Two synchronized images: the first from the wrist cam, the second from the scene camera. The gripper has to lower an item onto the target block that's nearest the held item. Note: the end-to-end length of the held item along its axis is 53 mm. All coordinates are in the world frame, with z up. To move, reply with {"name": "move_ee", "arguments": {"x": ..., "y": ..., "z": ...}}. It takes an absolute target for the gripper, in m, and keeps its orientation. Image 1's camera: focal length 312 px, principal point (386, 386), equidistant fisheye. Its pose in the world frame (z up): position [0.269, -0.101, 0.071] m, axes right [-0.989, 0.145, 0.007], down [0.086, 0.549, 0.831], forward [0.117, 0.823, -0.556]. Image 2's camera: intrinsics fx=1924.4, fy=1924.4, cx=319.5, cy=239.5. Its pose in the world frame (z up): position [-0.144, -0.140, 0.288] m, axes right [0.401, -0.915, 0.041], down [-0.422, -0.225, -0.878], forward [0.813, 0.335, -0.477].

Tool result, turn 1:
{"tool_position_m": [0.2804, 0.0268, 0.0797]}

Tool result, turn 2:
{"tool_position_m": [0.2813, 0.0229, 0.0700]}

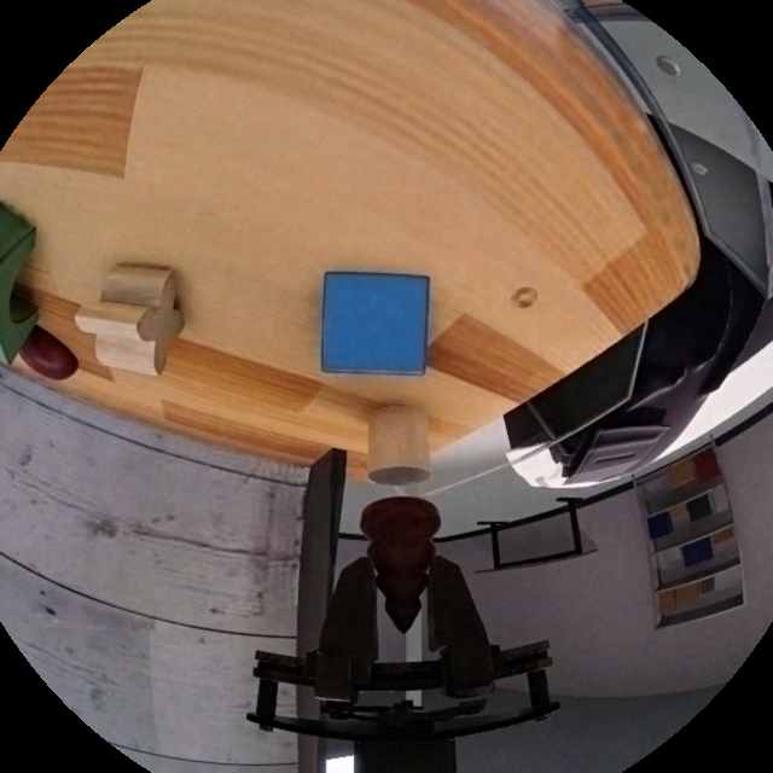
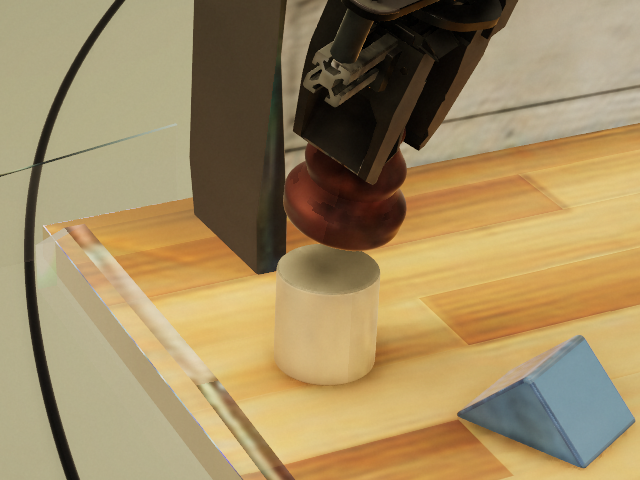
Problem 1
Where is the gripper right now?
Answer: [0.2813, 0.0229, 0.0700]
